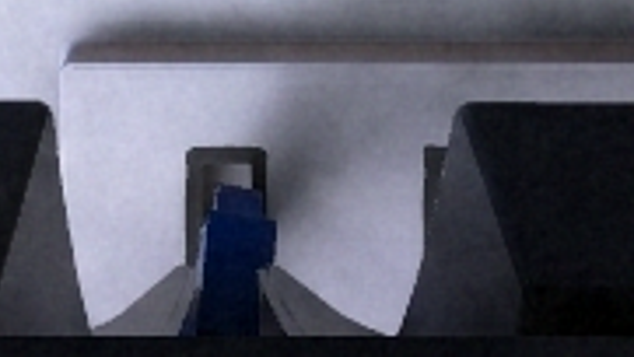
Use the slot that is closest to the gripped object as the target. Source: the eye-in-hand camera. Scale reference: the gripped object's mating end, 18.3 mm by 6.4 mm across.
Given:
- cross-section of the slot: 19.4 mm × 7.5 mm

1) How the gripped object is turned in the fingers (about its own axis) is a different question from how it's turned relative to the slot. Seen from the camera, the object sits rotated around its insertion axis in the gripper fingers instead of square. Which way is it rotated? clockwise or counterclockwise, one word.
clockwise
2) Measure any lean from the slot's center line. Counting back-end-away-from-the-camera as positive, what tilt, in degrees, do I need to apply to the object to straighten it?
-5 degrees
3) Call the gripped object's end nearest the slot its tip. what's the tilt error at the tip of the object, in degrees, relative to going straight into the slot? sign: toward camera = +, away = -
+5°
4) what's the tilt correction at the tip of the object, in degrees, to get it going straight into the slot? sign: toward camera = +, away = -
-5°
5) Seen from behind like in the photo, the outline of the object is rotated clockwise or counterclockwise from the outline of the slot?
clockwise
